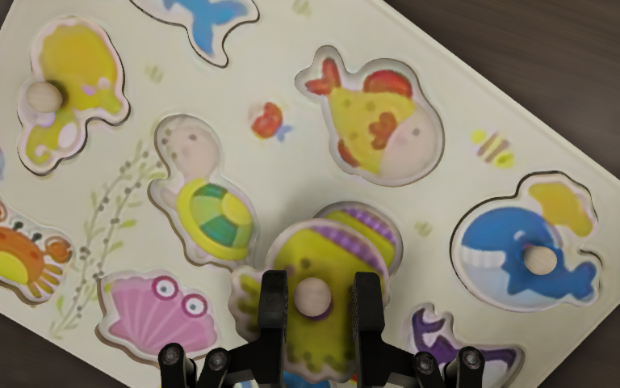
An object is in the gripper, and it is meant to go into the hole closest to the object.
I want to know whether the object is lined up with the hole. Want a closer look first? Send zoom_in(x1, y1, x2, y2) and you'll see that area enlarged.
zoom_in(80, 48, 420, 388)
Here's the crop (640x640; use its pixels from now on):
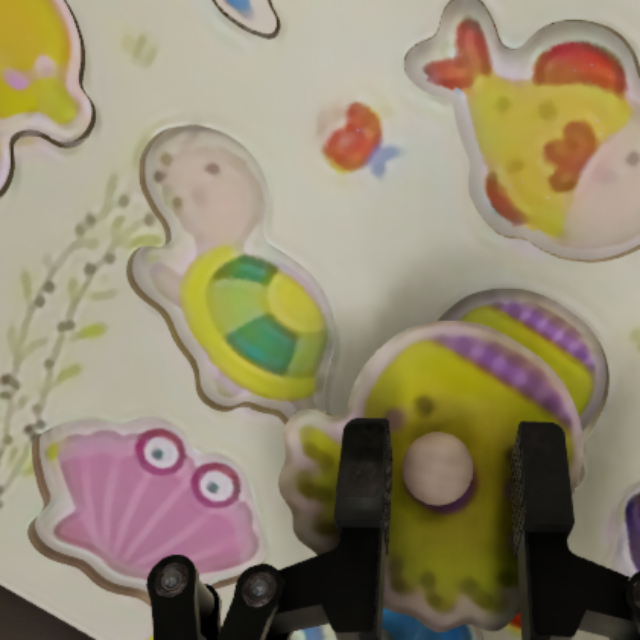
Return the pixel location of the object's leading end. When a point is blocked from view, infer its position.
[436, 475]
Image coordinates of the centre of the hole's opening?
[493, 406]
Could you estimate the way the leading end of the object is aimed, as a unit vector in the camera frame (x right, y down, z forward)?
[0.00, 0.13, 0.99]
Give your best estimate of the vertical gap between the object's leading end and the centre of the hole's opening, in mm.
40.2
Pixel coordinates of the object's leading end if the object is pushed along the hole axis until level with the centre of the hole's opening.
[438, 395]
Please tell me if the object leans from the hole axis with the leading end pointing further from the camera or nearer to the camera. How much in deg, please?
20.5° further
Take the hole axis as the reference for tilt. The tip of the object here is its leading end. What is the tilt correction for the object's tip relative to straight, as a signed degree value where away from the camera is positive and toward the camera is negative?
-20.5°
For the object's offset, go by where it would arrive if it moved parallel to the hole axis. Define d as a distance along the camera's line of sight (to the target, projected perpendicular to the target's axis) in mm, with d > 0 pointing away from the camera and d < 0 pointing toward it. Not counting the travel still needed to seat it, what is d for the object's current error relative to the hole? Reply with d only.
-3.9
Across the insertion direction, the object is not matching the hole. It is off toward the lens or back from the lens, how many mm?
Toward the lens, 3.9 mm.
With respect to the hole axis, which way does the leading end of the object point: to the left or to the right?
Left
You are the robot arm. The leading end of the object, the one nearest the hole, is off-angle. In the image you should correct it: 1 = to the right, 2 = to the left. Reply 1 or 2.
1
